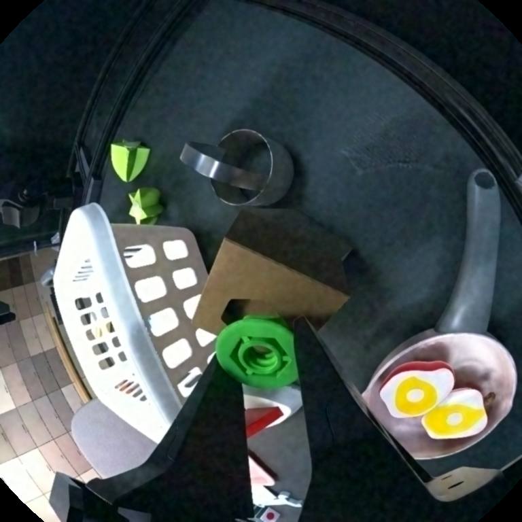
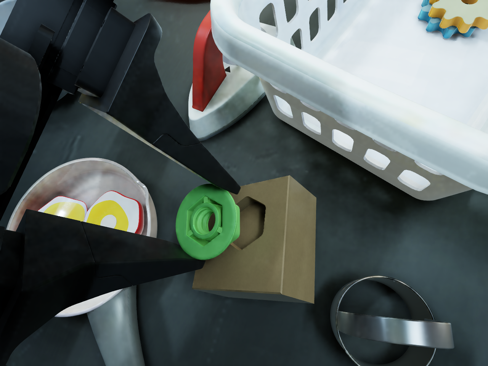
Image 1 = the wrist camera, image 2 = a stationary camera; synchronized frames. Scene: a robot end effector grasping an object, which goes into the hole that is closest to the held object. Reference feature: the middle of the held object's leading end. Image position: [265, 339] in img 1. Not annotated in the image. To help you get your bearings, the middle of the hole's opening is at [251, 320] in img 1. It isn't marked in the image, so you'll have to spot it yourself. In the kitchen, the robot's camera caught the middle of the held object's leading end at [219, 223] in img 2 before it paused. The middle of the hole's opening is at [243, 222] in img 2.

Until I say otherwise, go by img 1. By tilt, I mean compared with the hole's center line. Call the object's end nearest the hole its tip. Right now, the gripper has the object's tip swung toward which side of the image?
Right
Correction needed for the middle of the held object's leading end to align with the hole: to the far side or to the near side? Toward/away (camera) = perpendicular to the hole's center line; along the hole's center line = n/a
far side
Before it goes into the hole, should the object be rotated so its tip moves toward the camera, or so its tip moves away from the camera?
It should be rotated so its tip moves toward the camera.
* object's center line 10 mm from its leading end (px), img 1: [260, 355]
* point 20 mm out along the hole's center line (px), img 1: [242, 357]
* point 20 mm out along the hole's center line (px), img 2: [216, 208]
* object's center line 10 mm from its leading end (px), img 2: [206, 221]
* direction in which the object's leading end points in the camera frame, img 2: [0.51, 0.23, 0.83]
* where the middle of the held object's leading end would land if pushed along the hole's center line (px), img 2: [232, 229]
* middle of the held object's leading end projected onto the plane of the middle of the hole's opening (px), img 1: [268, 321]
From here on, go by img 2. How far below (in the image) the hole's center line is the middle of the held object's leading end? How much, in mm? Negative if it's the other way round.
6
